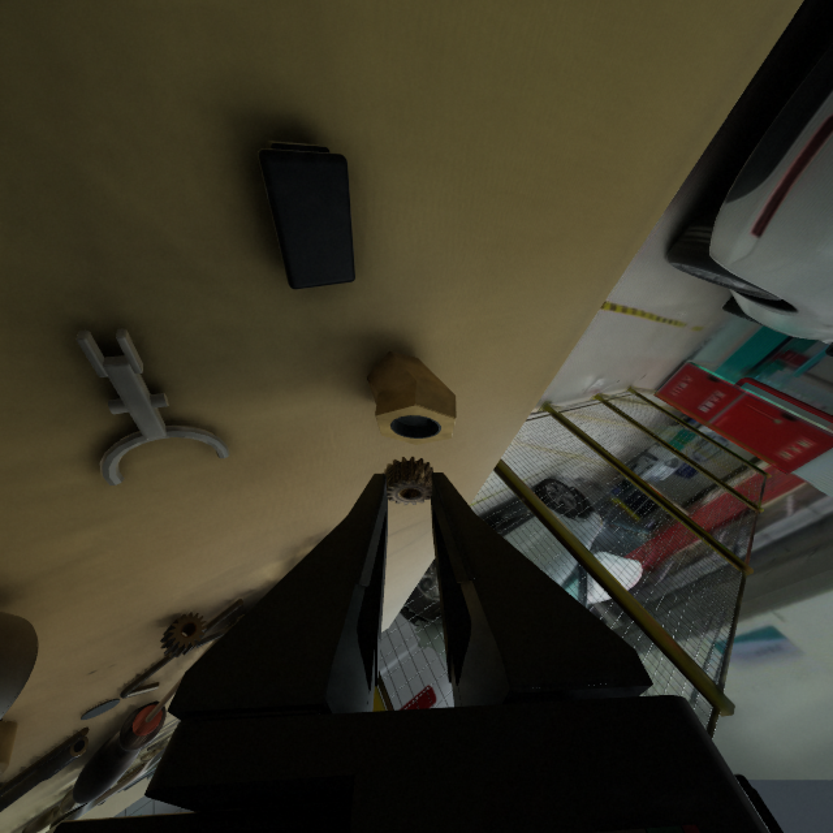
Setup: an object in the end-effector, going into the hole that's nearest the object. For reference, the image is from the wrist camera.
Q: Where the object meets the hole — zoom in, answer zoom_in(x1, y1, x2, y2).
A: zoom_in(340, 360, 480, 500)
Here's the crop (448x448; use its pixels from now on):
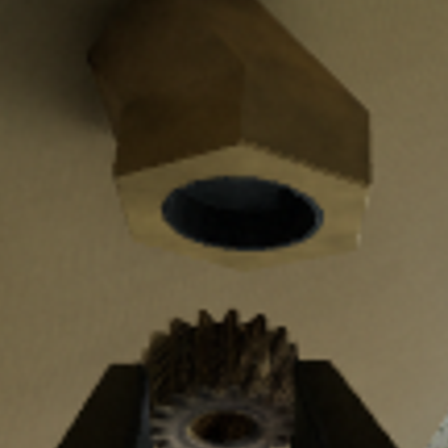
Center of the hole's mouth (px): [242, 216]
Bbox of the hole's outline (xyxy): [168, 180, 315, 248]
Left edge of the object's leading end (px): [142, 356]
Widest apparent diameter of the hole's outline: 147 px
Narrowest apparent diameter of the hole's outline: 67 px
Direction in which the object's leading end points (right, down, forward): [-0.04, -0.71, 0.70]
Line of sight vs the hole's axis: 63 degrees
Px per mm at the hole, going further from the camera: 3.1
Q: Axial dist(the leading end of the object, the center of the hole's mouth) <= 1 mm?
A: No
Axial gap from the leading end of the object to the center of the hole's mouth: 21.2 mm
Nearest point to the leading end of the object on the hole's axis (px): [233, 357]
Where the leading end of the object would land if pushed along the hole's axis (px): [230, 214]
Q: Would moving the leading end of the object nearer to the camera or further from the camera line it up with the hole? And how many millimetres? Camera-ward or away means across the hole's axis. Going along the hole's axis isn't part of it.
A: Further, 0.4 mm
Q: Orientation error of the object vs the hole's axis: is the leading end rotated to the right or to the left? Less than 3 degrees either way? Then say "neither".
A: Left
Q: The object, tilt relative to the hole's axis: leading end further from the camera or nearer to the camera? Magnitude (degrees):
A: Further, 16 degrees
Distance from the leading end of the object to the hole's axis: 1.9 mm
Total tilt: 16 degrees
